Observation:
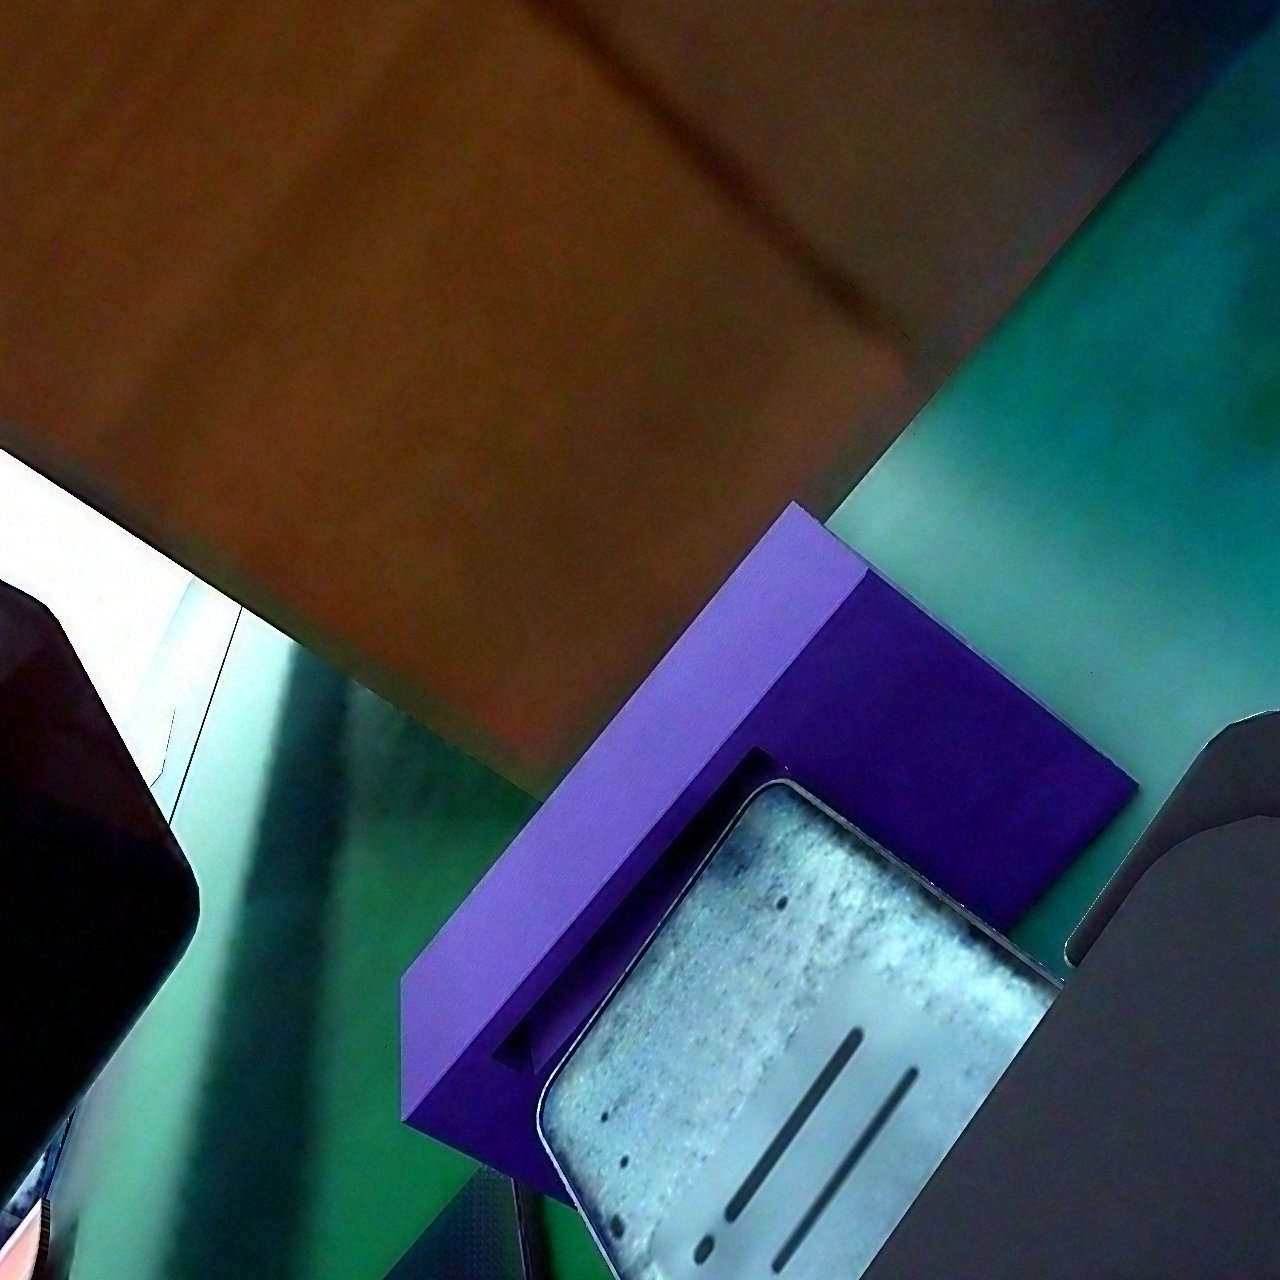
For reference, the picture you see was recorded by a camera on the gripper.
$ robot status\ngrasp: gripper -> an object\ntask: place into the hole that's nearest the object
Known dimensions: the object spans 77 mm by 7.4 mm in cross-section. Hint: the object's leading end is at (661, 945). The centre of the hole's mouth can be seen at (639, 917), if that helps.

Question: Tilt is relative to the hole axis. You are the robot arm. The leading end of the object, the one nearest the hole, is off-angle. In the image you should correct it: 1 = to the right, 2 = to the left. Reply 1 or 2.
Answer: 1
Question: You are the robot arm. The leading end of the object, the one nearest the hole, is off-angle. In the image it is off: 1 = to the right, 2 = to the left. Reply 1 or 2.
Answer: 2
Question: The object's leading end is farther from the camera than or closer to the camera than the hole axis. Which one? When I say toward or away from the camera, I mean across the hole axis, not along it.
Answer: Farther
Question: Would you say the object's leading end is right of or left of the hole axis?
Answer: Right
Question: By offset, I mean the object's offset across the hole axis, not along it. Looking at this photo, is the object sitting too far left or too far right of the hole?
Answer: It's sitting too far right.
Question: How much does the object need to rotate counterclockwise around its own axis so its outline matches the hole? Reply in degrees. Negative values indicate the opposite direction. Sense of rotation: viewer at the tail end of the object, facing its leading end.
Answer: 1
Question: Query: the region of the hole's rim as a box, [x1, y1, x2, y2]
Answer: [490, 744, 795, 1079]
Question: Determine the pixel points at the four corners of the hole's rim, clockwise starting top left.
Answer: (754, 744), (795, 773), (531, 1079), (490, 1056)
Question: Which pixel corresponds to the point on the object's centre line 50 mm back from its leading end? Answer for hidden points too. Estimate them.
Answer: (797, 1105)
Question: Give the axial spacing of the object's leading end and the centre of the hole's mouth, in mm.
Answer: 9.0 mm
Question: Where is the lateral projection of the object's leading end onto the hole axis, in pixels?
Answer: (647, 944)
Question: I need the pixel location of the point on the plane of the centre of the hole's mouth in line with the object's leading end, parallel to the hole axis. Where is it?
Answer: (652, 918)
